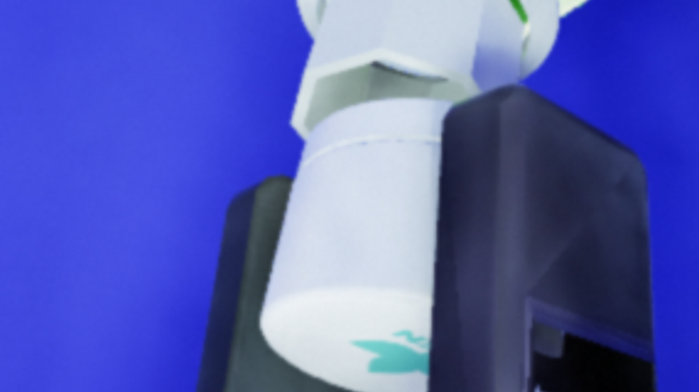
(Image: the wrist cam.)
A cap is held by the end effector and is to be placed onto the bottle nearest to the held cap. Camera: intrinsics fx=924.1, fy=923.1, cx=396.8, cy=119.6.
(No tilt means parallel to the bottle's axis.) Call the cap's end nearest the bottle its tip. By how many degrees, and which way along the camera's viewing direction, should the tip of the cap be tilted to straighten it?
7° away from the camera
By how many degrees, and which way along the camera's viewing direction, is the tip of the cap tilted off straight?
7° toward the camera
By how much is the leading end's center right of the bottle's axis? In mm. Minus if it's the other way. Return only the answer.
5.6
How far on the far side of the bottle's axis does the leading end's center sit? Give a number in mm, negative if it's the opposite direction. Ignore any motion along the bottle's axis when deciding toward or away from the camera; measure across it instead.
1.3
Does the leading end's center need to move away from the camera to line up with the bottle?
no
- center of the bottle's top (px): x=397, y=128
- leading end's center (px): x=440, y=175
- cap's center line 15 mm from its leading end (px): x=419, y=305
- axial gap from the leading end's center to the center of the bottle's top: 4.1 mm
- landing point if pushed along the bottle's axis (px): x=445, y=146
